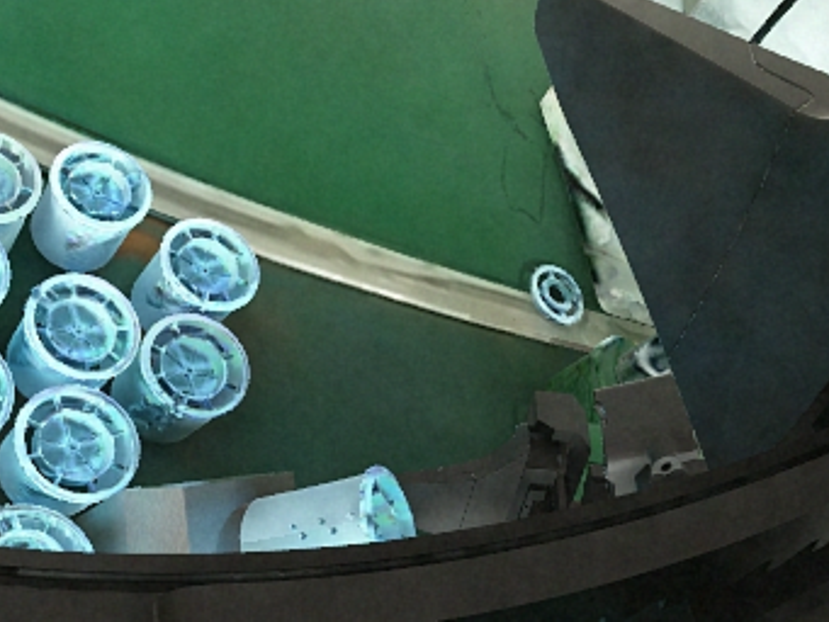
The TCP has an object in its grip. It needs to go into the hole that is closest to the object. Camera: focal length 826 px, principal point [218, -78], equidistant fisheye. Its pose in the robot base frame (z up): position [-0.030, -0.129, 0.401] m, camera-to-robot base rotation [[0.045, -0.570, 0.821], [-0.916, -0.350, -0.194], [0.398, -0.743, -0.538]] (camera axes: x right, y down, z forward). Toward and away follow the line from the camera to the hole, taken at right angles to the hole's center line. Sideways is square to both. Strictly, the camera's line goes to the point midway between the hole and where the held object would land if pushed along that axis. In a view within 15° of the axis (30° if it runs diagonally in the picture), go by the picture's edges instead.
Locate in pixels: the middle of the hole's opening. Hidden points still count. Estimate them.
[253, 562]

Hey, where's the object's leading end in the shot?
[270, 553]

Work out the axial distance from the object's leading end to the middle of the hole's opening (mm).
4.9 mm

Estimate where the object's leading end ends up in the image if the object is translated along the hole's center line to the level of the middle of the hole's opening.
[260, 553]

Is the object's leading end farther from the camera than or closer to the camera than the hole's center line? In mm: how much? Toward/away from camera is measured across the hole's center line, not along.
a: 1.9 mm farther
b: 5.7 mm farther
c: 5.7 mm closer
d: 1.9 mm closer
b

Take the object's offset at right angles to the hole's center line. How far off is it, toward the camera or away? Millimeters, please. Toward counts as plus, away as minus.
-5.7 mm

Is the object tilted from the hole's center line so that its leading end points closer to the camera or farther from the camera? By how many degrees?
Closer, 5°

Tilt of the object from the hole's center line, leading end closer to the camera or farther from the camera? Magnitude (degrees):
Closer, 5°

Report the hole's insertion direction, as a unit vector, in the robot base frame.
[0.07, 0.52, -0.85]

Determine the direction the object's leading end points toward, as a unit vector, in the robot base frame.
[-0.07, 0.57, -0.82]

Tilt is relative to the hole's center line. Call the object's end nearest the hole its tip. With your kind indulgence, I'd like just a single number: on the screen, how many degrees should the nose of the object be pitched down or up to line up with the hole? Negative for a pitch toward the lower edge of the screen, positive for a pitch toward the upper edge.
+7°

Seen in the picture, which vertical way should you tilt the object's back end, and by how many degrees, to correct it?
Down, 7°
